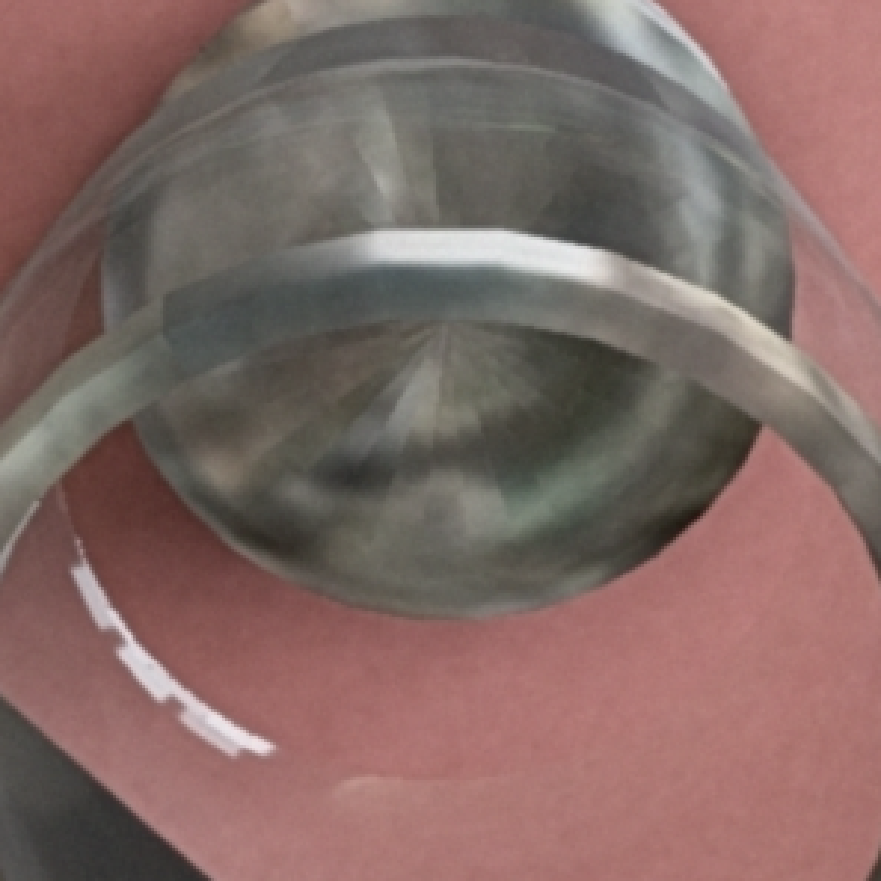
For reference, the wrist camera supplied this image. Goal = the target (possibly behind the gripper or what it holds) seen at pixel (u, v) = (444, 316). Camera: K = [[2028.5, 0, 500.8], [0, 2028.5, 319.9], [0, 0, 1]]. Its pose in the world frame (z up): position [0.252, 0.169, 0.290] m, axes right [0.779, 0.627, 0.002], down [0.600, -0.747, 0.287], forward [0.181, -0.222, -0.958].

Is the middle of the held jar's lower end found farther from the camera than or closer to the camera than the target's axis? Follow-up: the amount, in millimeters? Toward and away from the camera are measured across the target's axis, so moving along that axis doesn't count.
5.0 mm farther

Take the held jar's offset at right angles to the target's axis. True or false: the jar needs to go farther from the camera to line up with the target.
False

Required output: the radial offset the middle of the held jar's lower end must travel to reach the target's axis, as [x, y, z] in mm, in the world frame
[-3.3, 3.8, 0.0]

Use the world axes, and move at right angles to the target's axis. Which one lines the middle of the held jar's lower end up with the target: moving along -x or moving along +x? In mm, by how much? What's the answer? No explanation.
3.3 mm -x

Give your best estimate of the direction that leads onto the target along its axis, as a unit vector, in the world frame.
[0.00, 0.00, -1.00]
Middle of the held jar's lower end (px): [441, 438]
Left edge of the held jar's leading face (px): [36, 409]
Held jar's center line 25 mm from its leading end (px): [441, 547]
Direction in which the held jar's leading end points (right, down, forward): [-0.03, -0.28, 0.96]
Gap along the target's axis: 21.0 mm
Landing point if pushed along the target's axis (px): [446, 365]
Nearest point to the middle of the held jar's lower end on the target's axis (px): [438, 384]
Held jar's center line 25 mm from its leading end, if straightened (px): [432, 549]
